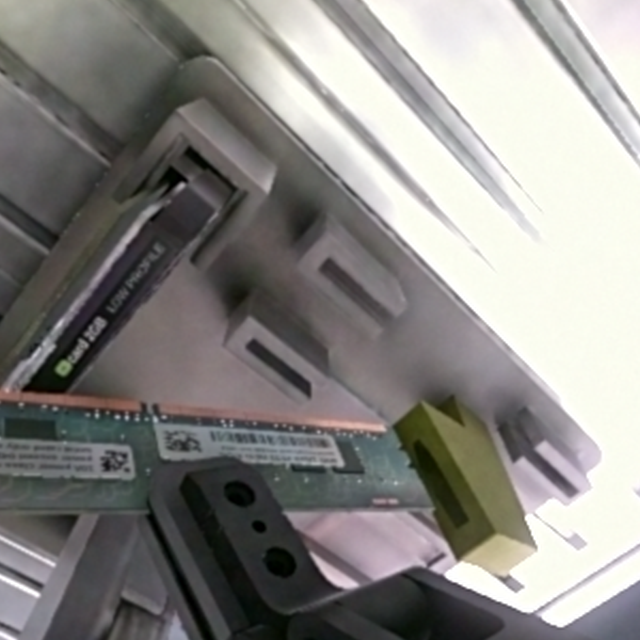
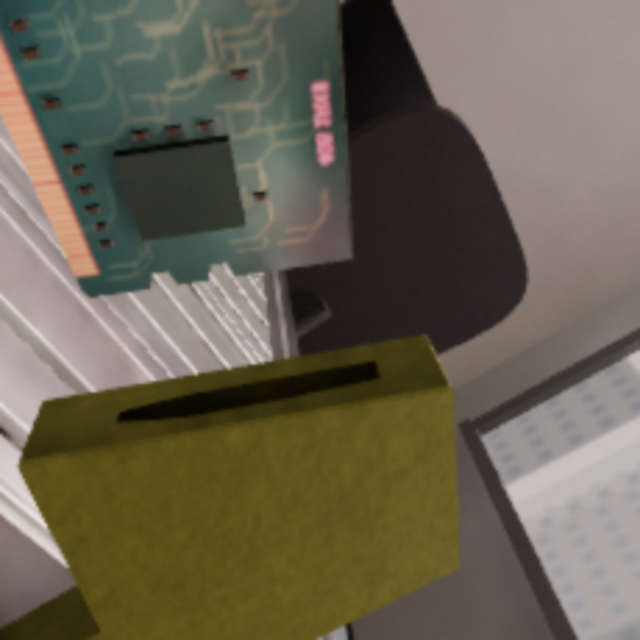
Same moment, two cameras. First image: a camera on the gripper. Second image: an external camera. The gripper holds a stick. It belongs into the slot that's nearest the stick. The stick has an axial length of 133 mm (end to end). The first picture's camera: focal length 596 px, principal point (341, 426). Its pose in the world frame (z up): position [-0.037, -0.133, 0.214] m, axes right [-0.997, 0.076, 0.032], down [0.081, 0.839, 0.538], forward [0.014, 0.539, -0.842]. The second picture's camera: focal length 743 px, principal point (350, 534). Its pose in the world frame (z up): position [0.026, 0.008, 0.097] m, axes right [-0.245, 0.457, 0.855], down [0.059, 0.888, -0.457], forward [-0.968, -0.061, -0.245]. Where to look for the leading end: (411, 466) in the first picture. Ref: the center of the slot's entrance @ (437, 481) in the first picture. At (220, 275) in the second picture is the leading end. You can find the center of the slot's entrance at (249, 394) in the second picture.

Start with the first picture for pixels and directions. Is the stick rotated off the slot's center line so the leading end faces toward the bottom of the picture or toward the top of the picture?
up
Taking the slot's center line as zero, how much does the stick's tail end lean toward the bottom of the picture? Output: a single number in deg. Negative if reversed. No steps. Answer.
17
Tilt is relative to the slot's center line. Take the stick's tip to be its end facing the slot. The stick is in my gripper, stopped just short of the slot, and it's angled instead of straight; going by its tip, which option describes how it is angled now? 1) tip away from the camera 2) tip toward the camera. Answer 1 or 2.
2
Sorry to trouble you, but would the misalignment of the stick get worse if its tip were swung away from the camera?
No
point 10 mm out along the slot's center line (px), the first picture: (419, 472)
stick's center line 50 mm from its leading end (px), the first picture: (251, 458)
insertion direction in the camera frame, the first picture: [0.65, 0.31, 0.70]
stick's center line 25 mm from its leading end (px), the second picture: (160, 36)
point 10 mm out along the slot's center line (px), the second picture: (231, 319)
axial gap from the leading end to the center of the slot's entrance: 15.1 mm
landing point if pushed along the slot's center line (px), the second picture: (248, 391)
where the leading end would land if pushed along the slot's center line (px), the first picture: (439, 479)
